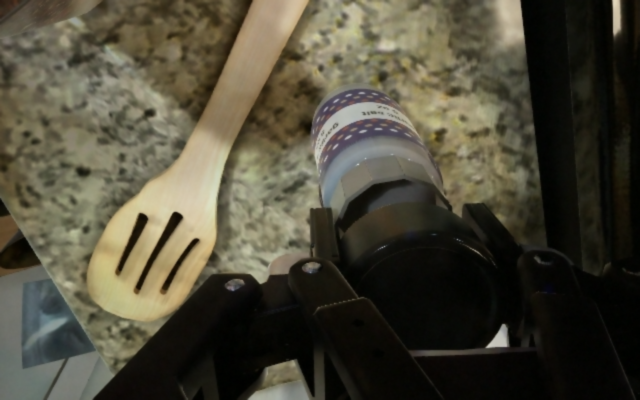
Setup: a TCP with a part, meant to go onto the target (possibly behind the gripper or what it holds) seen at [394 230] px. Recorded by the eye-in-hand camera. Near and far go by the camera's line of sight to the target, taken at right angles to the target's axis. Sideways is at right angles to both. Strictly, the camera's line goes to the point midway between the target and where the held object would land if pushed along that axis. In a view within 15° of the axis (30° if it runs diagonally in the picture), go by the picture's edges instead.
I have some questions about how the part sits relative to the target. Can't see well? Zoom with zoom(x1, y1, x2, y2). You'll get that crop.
zoom(260, 70, 550, 360)
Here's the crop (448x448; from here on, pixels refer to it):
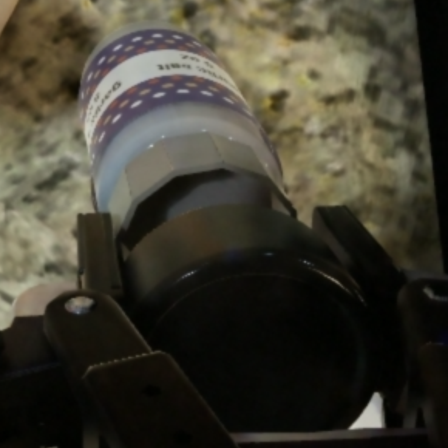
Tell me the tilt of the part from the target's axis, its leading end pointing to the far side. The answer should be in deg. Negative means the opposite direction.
3
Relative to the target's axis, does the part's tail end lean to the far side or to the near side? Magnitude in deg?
3° to the near side
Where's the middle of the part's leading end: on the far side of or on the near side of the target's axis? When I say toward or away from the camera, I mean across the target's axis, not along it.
Far side
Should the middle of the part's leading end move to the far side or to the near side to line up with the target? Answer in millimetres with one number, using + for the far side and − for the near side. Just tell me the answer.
-3.3
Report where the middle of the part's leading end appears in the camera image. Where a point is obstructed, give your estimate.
(225, 307)
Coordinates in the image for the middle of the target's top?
(207, 248)
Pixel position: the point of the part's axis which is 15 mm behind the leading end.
(242, 351)
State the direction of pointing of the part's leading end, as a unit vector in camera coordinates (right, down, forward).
[-0.04, -0.39, 0.92]
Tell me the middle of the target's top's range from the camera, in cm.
16.9 cm
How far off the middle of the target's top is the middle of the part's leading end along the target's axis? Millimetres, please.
17.2 mm
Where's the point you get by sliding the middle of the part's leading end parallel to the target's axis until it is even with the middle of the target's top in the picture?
(209, 261)
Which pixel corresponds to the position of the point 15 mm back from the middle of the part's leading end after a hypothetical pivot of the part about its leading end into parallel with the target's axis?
(243, 355)
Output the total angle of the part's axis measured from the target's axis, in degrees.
3
